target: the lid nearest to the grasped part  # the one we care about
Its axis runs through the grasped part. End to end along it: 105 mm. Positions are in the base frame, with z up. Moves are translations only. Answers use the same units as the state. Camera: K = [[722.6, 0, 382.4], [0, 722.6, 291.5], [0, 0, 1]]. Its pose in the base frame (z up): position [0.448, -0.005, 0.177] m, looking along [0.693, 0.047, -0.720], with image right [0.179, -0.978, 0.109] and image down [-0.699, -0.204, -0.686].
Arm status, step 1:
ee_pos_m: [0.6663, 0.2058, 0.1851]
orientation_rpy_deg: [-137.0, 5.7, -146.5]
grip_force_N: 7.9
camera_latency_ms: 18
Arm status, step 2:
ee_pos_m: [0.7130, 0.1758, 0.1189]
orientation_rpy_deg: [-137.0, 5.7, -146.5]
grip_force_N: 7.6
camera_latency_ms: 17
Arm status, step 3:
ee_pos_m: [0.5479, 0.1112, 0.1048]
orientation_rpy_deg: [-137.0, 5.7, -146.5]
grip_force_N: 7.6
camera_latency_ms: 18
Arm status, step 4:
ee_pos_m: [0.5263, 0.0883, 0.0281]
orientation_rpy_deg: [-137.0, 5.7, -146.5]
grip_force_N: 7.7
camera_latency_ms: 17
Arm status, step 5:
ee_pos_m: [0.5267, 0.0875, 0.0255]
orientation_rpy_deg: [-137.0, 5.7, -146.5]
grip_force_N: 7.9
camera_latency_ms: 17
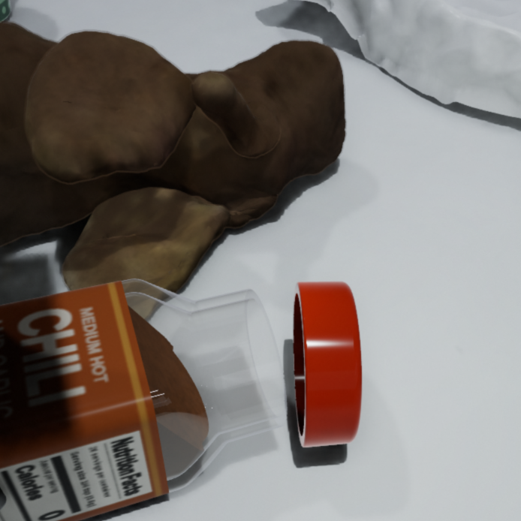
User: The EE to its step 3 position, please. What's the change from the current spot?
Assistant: [0.0212, 0.0237, 0.0793]
